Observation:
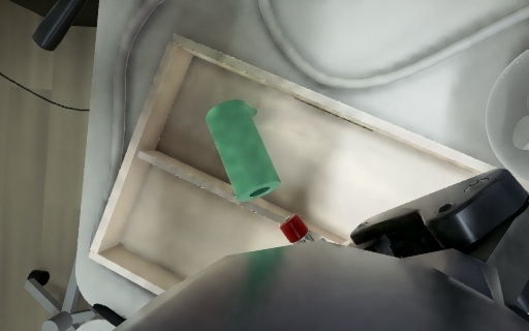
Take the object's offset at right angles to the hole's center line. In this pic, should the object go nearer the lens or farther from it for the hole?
Farther
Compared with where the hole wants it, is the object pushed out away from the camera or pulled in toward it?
Pulled in
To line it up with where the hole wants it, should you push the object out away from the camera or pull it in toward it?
Push out
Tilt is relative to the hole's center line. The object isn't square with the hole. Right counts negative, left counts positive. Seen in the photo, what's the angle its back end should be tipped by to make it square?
13.9°
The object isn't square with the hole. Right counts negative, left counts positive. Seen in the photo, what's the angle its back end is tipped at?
-13.9°
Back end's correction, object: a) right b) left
b
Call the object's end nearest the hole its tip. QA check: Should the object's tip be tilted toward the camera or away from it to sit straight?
The tip should be tilted 16.4° away from the camera.
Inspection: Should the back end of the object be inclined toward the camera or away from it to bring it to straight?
The back end should be inclined 16.4° toward the camera.
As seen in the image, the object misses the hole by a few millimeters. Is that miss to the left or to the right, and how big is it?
To the right, 7.8 mm
